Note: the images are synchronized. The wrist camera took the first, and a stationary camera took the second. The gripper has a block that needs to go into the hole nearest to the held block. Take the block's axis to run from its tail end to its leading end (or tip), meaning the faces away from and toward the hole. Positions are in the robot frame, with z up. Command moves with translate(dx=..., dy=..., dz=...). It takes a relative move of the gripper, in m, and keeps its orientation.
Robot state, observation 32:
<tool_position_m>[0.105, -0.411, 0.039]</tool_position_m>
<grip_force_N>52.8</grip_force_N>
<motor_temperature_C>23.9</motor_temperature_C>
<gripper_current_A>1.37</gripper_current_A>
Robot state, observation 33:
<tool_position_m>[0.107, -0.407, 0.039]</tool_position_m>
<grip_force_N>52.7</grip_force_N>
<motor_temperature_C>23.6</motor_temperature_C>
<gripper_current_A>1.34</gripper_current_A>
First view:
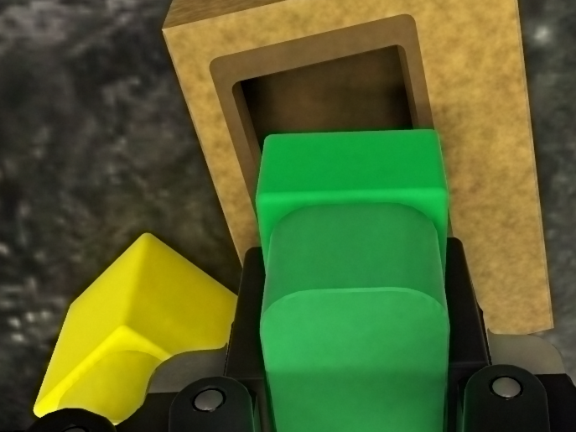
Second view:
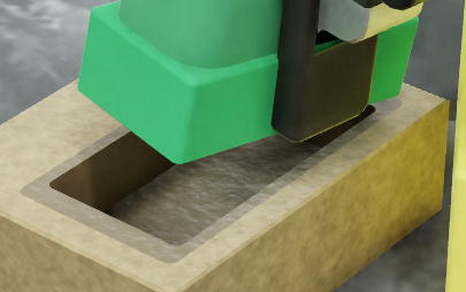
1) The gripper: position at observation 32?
[0.105, -0.411, 0.039]
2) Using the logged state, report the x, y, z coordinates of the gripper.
[0.107, -0.407, 0.039]
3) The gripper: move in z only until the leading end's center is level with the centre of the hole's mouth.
translate(dx=0.000, dy=0.000, dz=-0.011)
